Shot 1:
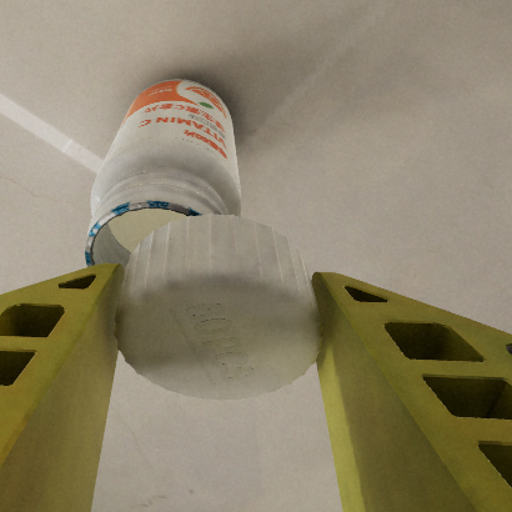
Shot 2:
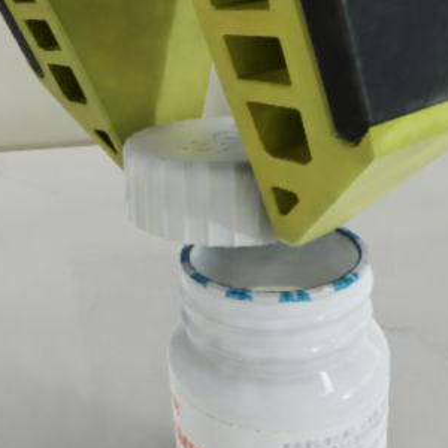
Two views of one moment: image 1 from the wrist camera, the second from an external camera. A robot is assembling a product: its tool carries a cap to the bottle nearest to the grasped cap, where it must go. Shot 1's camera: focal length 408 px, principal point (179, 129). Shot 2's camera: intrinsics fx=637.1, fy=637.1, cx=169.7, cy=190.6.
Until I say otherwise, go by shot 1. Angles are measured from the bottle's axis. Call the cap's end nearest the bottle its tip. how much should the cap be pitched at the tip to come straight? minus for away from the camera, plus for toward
-3°
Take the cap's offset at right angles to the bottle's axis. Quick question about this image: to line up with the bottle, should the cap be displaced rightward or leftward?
It should be displaced leftward.
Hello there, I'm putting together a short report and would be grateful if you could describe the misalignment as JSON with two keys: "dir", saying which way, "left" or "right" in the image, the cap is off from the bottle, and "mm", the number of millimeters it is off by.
{"dir": "right", "mm": 14}
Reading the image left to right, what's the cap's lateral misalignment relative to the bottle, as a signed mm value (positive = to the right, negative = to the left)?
+14 mm
